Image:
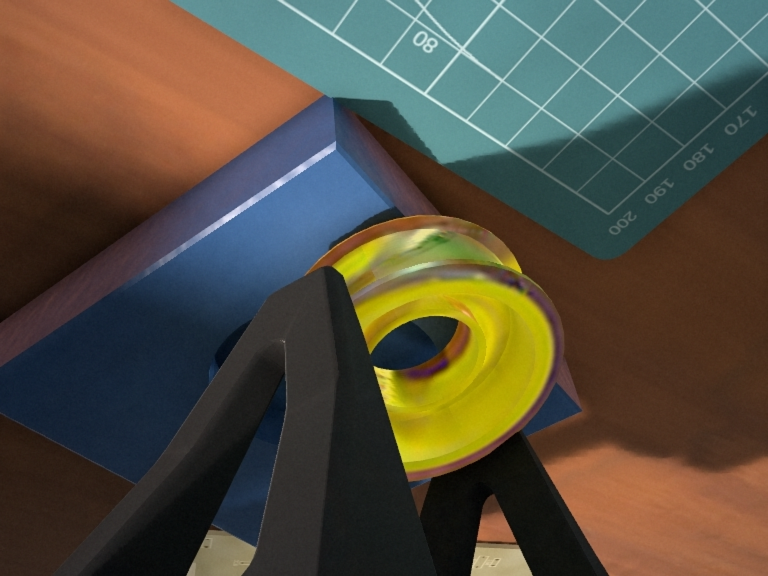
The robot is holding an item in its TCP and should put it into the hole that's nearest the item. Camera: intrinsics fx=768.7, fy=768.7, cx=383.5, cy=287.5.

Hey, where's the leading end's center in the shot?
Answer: (406, 327)

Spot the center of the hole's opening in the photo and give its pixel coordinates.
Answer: (327, 382)

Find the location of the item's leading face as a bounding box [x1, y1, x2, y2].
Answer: [280, 215, 525, 420]

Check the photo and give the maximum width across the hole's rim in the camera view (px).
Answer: 233

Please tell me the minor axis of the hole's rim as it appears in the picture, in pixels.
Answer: 150

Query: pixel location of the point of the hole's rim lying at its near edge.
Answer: (315, 300)

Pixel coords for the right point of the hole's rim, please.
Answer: (443, 372)

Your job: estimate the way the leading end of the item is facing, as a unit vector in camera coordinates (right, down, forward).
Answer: [-0.26, -0.56, 0.78]

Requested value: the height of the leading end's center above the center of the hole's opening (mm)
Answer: 8

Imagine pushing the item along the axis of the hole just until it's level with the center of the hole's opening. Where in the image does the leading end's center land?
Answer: (402, 298)

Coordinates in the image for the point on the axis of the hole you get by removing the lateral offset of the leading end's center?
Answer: (328, 411)

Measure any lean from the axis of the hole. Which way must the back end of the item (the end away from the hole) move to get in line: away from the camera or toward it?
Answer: Away from the camera

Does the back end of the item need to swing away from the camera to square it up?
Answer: Yes

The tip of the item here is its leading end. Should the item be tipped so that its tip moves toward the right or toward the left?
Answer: Its tip should move toward the right.

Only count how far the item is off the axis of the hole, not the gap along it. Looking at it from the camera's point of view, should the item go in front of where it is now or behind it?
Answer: behind

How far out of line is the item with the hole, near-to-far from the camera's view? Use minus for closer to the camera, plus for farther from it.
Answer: -24 mm

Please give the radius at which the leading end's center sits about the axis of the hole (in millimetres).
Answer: 29
